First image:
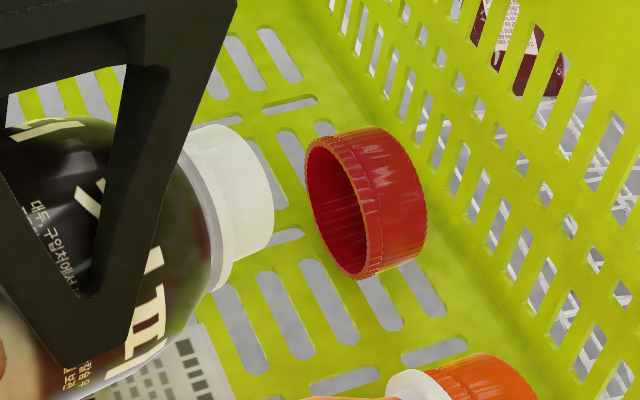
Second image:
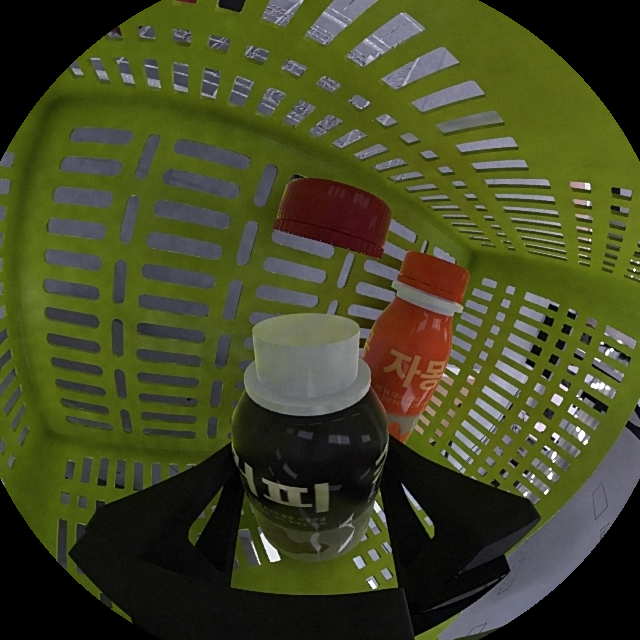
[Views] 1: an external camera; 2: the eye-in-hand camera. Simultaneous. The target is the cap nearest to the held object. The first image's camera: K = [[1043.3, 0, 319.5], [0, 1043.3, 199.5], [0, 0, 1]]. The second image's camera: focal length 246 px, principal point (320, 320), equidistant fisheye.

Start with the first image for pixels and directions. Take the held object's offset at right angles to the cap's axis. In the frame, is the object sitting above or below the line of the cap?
Above
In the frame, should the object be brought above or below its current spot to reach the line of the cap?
Below
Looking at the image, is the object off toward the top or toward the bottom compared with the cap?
It's off toward the top of the image.
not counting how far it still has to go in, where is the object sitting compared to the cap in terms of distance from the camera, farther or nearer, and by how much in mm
nearer, 5.7 mm
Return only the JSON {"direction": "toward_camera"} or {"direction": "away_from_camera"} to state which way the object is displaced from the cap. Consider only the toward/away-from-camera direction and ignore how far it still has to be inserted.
{"direction": "toward_camera"}
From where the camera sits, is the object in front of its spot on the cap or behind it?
in front
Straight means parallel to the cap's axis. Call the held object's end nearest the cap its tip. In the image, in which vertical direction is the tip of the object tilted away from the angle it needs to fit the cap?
Up
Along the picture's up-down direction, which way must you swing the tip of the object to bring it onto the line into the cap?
Downward
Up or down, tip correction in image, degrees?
Down 4°
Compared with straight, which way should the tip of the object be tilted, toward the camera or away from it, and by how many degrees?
Toward the camera, 15°
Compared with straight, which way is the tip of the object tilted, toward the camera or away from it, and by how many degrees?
Away from the camera, 15°
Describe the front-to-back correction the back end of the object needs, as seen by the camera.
Leaning away from the camera
